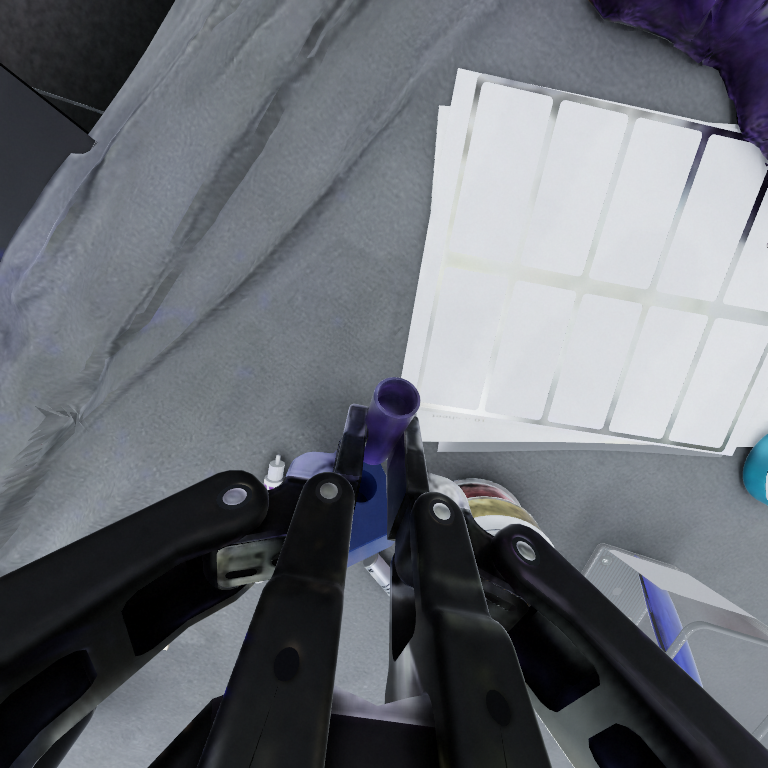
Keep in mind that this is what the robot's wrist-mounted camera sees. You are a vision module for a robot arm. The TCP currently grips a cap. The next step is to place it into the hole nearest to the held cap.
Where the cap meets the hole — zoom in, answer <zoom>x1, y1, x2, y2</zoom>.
<zoom>310, 350, 510, 550</zoom>
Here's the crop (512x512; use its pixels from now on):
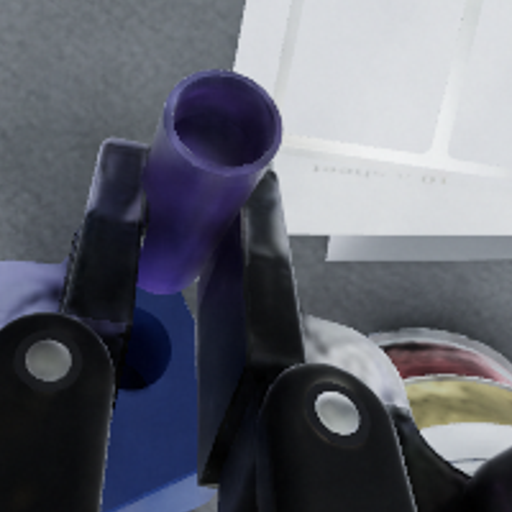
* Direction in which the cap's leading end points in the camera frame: [-0.19, 0.53, 0.83]
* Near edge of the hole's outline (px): [115, 388]
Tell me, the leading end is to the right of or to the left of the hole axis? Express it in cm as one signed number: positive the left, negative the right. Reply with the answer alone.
0.0
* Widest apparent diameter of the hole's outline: 86 px
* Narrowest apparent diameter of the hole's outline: 83 px
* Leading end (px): [161, 251]
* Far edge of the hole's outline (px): [142, 309]
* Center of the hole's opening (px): [129, 346]
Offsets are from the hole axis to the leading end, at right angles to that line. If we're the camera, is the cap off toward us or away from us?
away from us
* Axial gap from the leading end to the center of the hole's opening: 3.3 cm
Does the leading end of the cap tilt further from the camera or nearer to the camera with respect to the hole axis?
Further
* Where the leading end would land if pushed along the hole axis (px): [132, 337]
